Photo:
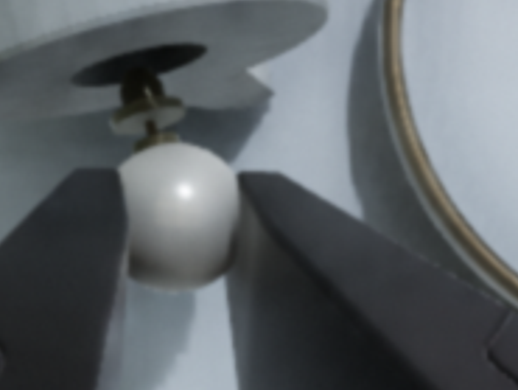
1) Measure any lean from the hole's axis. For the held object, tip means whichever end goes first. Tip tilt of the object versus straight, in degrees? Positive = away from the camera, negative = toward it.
+6.5°
